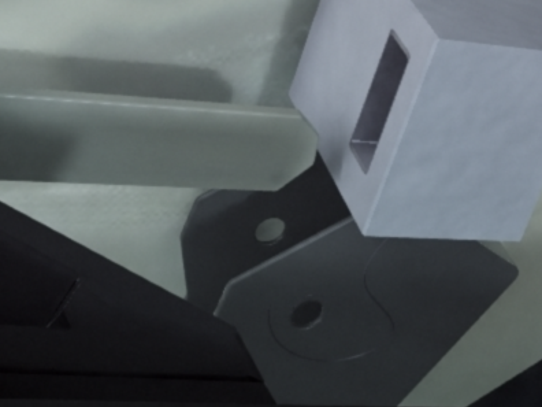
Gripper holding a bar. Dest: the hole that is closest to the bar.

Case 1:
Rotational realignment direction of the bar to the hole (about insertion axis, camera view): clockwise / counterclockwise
counterclockwise
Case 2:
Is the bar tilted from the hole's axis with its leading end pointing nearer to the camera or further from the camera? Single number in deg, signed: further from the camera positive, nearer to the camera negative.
2
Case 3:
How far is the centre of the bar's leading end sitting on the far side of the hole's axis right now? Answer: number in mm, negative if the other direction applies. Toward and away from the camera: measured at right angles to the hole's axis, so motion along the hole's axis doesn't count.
9.3
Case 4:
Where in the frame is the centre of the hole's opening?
(378, 102)
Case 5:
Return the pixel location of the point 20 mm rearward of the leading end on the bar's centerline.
(198, 143)
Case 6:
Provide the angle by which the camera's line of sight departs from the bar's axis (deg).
63
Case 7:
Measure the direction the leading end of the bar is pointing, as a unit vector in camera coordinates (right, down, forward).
[0.85, 0.14, 0.50]
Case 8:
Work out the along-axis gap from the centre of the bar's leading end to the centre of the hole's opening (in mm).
5.7
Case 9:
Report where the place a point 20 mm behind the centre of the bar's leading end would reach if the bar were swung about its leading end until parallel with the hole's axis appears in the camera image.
(196, 142)
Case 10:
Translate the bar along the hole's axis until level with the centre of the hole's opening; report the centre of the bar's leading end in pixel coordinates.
(348, 152)
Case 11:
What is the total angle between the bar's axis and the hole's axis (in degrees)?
2
